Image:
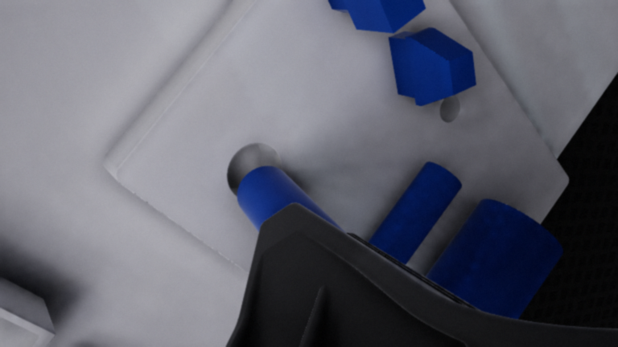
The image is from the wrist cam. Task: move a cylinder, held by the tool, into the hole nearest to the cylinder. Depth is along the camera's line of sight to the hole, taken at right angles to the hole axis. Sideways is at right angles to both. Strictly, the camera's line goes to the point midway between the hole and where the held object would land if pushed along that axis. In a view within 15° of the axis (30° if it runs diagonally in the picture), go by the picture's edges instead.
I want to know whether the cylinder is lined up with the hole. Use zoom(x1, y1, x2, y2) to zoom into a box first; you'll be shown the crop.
zoom(180, 130, 330, 280)
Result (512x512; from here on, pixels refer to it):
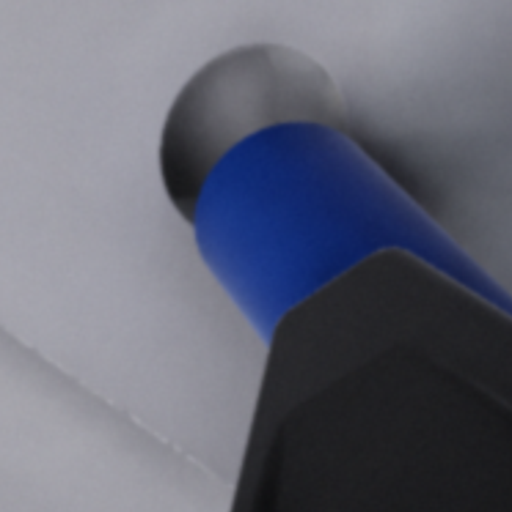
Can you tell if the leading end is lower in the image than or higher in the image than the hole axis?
lower
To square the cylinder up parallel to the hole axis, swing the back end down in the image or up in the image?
up
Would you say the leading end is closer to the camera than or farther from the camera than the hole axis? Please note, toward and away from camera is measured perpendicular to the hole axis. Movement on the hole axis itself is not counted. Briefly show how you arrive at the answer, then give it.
Leading end at (285,209), hole at (256,143)
Gap along the axis ≈ 3.7 mm
Pushed straight in, it lands at (265,197)
Its miss has a component of 35.7 px farther from the camera
Scale that way ≈ 10.37 px/mm
Offset = 35.7 / 10.37 = 3.4 mm
=> farther
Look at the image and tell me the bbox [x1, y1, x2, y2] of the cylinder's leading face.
[192, 120, 374, 297]
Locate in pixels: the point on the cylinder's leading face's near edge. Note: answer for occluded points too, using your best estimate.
(211,165)
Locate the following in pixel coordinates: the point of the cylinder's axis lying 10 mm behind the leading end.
(327,258)
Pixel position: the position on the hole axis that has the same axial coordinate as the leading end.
(276,155)
